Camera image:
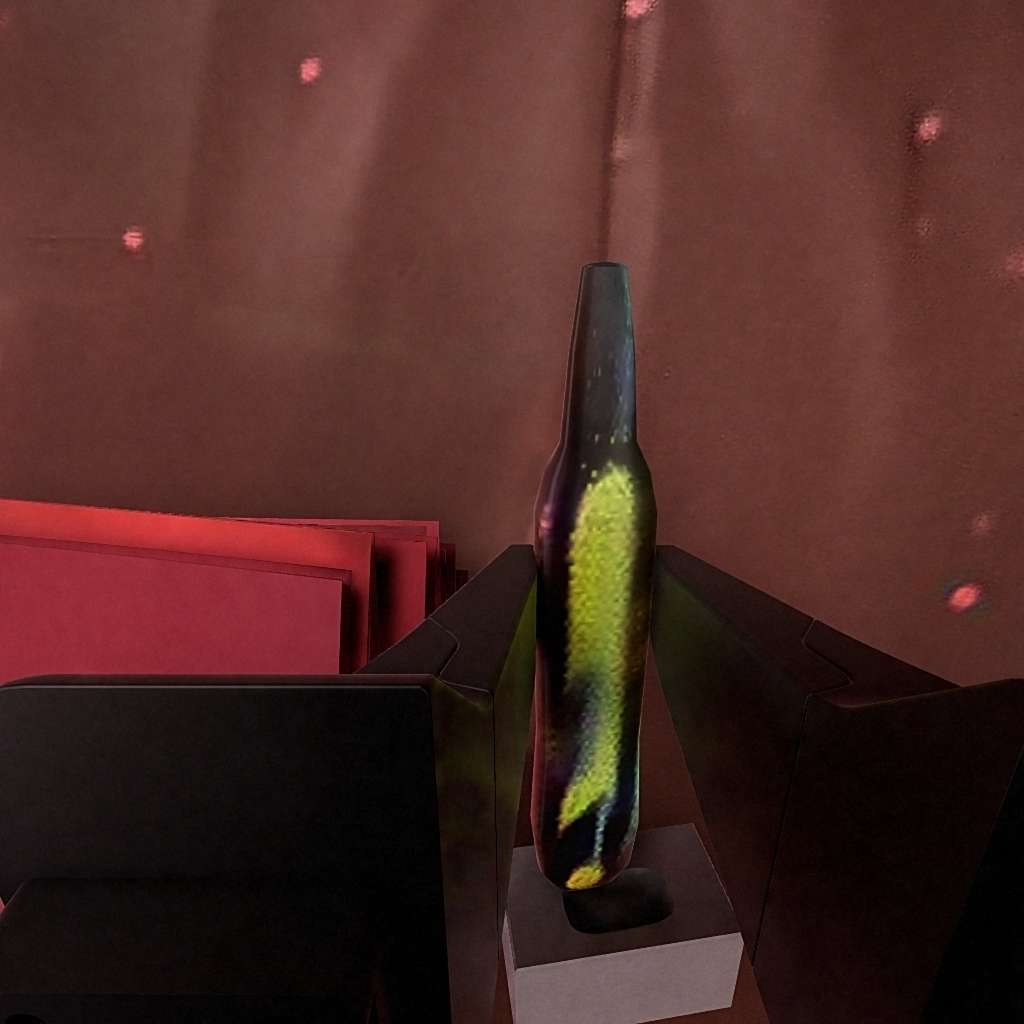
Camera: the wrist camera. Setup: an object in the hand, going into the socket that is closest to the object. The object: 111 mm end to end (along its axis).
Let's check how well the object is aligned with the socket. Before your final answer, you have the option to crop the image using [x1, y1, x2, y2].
[310, 514, 820, 1024]
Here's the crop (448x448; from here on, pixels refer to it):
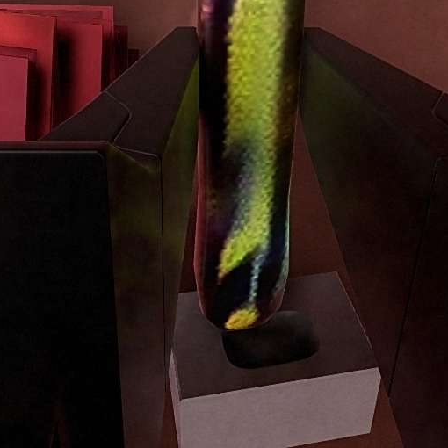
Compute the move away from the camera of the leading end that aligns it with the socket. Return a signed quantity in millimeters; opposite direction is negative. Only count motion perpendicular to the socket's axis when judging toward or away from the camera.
-0.2
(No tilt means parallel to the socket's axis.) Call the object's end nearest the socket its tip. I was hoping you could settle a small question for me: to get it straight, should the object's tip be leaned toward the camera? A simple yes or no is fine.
No
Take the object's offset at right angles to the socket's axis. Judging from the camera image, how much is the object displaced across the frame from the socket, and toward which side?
7.1 mm toward the left
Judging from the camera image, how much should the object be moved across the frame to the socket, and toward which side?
7.1 mm toward the right
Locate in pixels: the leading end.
(238, 321)
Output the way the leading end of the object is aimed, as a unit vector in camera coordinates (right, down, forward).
[0.01, 0.93, 0.36]
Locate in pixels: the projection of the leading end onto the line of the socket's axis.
(271, 327)
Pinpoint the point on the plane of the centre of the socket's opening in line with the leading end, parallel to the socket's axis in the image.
(238, 332)
